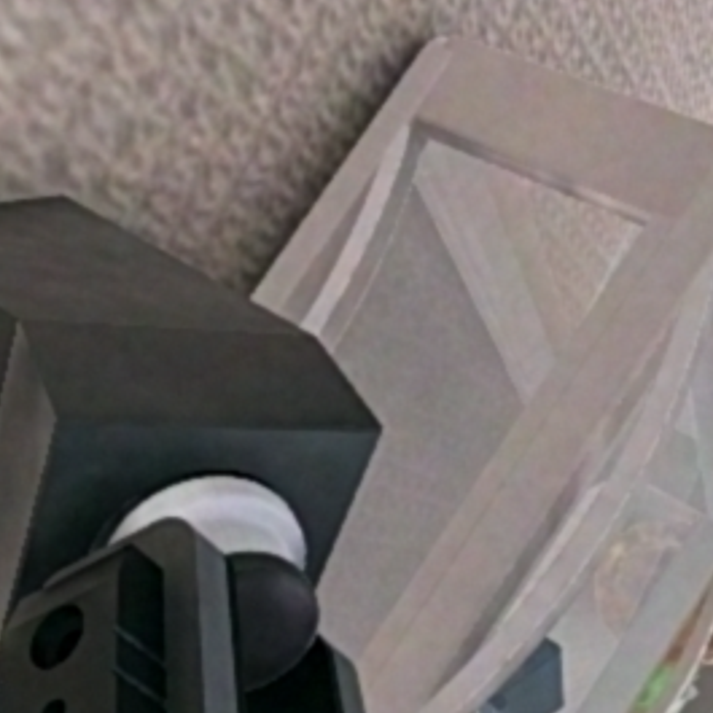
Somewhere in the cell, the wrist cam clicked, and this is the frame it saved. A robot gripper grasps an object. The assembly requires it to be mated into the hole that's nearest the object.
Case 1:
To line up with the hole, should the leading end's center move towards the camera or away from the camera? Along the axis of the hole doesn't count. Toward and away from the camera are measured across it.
Away
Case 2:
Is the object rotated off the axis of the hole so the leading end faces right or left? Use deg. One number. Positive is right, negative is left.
2
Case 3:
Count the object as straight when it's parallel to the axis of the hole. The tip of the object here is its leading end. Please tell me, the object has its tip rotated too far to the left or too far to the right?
Too far to the right.
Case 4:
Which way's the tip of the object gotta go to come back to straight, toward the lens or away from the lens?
Toward
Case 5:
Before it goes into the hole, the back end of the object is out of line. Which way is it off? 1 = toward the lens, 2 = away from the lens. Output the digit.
1
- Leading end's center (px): (199, 553)
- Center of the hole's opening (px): (189, 554)
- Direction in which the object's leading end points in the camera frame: [-0.22, -0.49, 0.84]
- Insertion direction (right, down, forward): [-0.28, -0.52, 0.80]
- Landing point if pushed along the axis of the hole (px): (187, 528)
